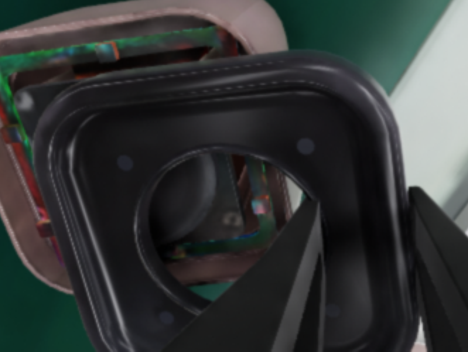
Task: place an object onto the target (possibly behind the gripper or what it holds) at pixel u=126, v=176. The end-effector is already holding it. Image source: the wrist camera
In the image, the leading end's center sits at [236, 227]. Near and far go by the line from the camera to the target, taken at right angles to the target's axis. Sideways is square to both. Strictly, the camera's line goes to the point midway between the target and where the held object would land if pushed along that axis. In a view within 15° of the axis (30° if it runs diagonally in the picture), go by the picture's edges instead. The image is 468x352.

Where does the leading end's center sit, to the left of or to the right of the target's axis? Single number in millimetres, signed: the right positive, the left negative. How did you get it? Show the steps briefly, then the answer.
Leading end at [236, 227], target at [126, 176]
Gap along the axis ≈ 6.4 mm
Pushed straight on, it lands at [241, 213]
Its miss has a component of 118.0 px to the right
Scale that way ≈ 3.76 px/mm
Offset = 118.0 / 3.76 = 31.4 mm
Final answer: 31.4
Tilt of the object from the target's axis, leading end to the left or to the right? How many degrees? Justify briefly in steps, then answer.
Leading end at [236, 227]
10 mm back along its center line: [223, 251]
If it were straight, that would be at [227, 254]
The difference has a component of 4.5 px to the left
At about 4.17 px/mm, that's 4.5 / 4.17 = 1.1 mm
Its rear end leans asin(1.1 / 10) = 6° that way, so its leading end points to the right
Final answer: right, 6°
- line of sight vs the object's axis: 37°
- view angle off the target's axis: 39°
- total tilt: 6°
